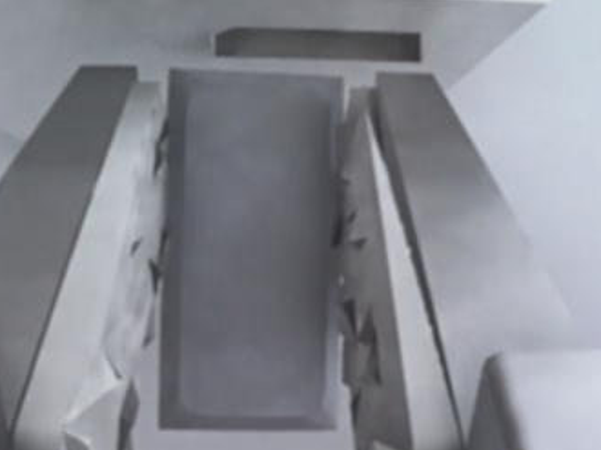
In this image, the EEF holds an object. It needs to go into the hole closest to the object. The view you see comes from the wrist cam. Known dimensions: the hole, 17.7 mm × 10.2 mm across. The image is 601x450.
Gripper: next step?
Twist the object 6° counterclockwise, as seen from its tail end. Move the object 0.0054 m right and 0.0022 m closer to the camera. Then slide it straight in.
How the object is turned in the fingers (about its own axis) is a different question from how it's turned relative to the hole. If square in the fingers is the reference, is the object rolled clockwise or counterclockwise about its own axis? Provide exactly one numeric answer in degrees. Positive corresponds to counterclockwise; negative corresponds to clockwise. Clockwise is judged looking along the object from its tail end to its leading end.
-7
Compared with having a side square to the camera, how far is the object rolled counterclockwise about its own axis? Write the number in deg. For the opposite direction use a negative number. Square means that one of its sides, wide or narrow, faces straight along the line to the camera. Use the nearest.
-7
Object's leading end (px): (255, 75)
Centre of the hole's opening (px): (323, 45)
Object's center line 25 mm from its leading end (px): (248, 386)
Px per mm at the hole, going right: 12.6
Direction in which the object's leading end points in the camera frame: [0.02, -0.99, 0.10]
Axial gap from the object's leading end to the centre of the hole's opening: 0.0021 m
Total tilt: 1°
